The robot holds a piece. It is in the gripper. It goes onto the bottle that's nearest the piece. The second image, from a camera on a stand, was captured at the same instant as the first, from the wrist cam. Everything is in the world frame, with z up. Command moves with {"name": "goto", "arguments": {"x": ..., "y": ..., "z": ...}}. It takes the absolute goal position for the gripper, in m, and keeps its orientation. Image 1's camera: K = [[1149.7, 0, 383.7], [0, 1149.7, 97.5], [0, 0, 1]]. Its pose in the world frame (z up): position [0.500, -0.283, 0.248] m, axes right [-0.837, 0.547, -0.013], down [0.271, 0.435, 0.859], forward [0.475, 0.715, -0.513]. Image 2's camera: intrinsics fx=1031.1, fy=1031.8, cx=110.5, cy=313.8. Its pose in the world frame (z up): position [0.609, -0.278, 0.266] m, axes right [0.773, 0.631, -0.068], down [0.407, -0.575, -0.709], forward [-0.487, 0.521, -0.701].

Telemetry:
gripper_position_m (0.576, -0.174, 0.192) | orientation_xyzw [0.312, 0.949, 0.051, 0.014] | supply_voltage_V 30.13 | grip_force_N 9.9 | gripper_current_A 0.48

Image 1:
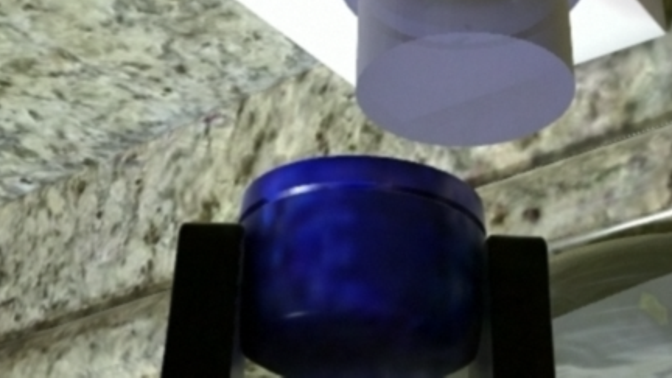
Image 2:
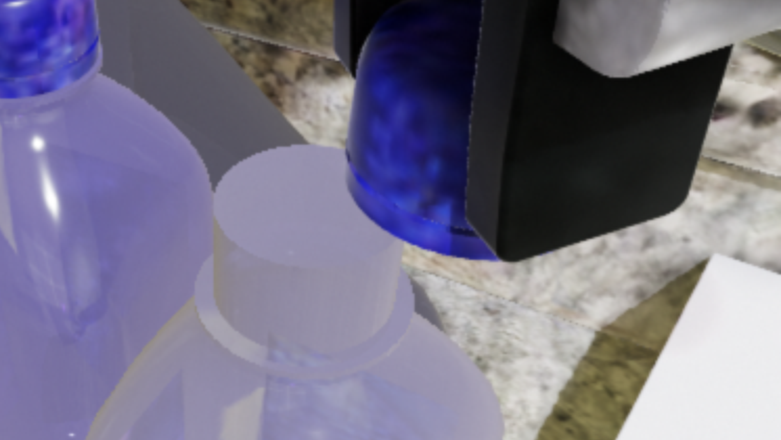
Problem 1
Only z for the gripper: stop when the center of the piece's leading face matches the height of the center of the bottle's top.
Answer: {"name": "goto", "arguments": {"x": 0.576, "y": -0.174, "z": 0.184}}

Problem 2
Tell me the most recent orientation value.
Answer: [0.312, 0.949, 0.051, 0.014]
